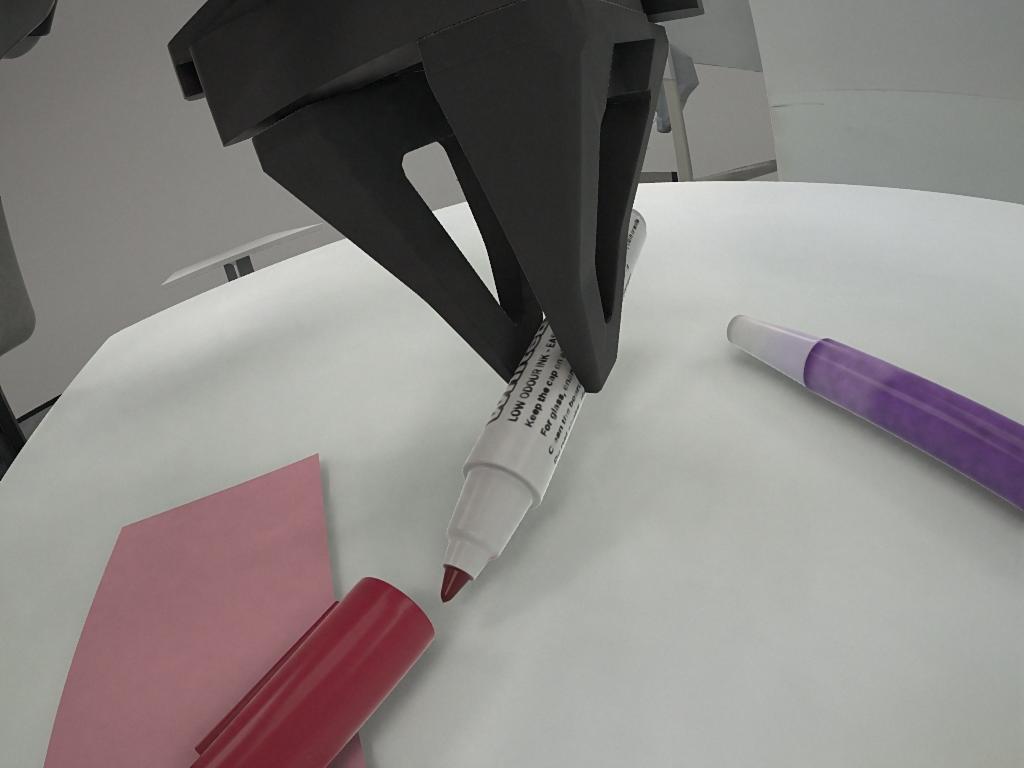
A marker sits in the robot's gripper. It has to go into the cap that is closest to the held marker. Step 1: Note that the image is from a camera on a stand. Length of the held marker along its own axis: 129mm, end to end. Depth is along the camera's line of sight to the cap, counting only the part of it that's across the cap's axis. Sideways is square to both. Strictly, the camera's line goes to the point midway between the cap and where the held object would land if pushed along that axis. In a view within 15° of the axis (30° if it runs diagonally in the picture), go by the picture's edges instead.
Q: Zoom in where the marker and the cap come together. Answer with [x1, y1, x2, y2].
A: [310, 490, 560, 740]
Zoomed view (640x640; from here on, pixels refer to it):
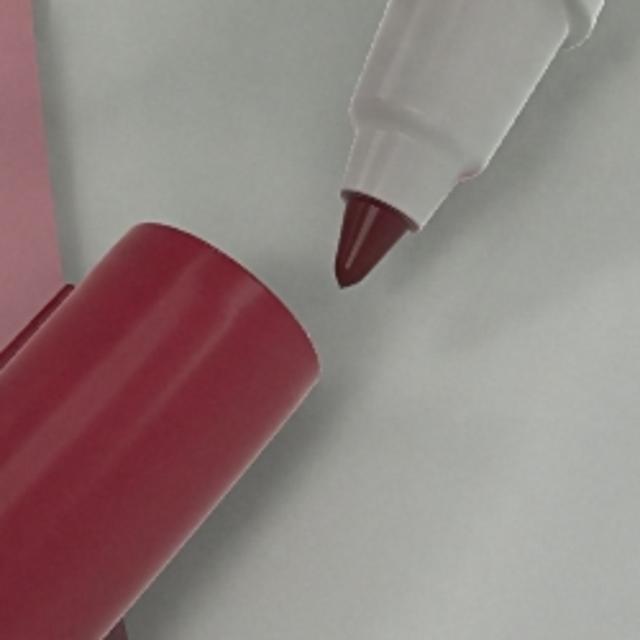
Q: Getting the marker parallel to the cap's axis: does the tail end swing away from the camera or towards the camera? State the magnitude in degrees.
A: 13° away
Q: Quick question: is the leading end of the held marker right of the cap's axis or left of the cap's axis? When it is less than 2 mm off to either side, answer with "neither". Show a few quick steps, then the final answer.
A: Leading end at [340, 289], cap at [222, 306]
Gap along the axis ≈ 6.1 mm
Pushed straight in, it lands at [288, 355]
Its miss has a component of 82.5 px right
Scale that way ≈ 15.55 px/mm
Offset = 82.5 / 15.55 = 5.3 mm
So: Right
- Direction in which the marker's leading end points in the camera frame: [-0.38, 0.70, -0.60]
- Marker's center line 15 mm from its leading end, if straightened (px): [452, 143]
